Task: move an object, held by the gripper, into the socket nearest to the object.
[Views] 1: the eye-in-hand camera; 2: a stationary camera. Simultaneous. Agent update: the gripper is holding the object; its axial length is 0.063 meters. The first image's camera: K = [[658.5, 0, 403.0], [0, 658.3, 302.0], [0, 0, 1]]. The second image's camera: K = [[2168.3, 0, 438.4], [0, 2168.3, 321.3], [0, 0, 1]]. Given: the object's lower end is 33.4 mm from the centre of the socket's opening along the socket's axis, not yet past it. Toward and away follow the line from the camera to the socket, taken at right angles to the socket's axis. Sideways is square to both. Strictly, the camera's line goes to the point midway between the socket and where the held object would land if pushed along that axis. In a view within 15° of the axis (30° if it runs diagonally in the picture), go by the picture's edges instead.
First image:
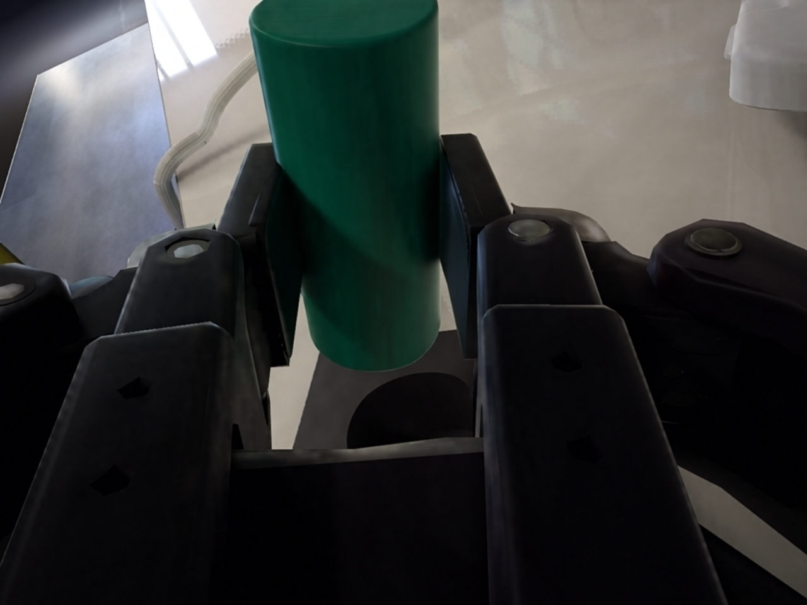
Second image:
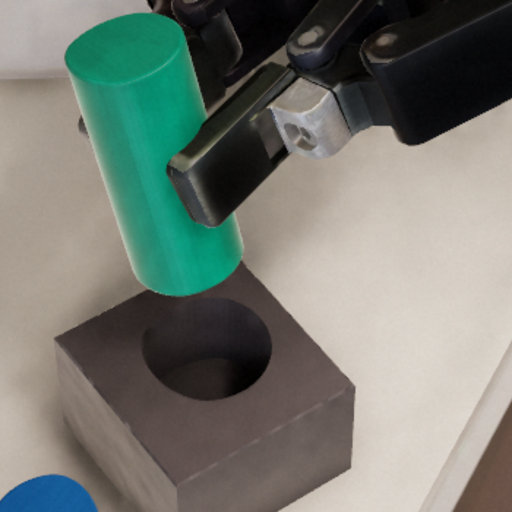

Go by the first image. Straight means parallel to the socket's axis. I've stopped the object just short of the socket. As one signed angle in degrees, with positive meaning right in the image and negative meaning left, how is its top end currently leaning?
15°

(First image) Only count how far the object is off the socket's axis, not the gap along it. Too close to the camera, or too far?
Too far.

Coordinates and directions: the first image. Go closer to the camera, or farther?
Closer.
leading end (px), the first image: (376, 323)
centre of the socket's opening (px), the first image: (411, 425)
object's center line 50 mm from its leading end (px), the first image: (353, 92)
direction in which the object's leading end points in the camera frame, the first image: [0.04, 0.74, 0.67]
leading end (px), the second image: (188, 259)
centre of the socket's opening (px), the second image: (207, 347)
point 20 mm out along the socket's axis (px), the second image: (205, 297)
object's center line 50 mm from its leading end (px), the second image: (138, 93)
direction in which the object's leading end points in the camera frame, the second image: [0.16, 0.74, 0.66]
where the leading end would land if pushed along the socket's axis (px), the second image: (192, 344)
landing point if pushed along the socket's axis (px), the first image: (424, 415)

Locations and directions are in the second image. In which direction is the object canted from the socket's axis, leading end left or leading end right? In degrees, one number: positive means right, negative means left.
12

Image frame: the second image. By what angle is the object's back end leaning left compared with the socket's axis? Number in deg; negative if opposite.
12
